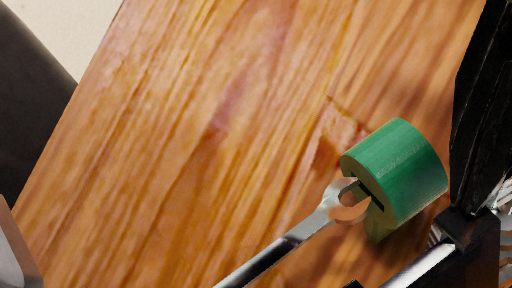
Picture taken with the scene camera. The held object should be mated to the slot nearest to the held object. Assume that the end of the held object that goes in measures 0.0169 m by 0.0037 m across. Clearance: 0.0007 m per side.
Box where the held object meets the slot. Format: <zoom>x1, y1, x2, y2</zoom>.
<zoom>140, 48, 380, 288</zoom>
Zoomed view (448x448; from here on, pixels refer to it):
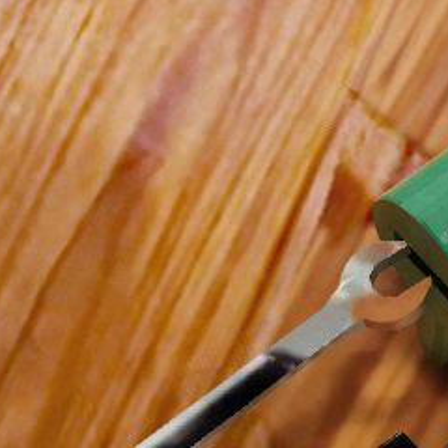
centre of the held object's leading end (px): (420, 261)
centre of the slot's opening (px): (425, 269)
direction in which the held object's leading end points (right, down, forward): [0.81, -0.58, 0.11]
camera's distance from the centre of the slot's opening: 69.7 cm
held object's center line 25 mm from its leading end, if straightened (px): (315, 336)
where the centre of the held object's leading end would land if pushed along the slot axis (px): (426, 257)

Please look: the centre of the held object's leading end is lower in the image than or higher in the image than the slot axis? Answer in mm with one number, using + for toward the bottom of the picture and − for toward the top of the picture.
-1.6

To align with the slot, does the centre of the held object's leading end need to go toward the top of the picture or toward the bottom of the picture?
down

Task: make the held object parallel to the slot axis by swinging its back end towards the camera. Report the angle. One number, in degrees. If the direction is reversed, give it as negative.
9

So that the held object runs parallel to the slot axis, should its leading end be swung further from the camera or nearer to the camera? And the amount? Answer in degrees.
9° further

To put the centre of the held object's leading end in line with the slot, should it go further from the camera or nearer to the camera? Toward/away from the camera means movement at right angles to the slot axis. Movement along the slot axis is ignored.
further

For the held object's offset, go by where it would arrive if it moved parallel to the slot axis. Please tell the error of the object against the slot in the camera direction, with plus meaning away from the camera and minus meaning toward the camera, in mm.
-5.1 mm
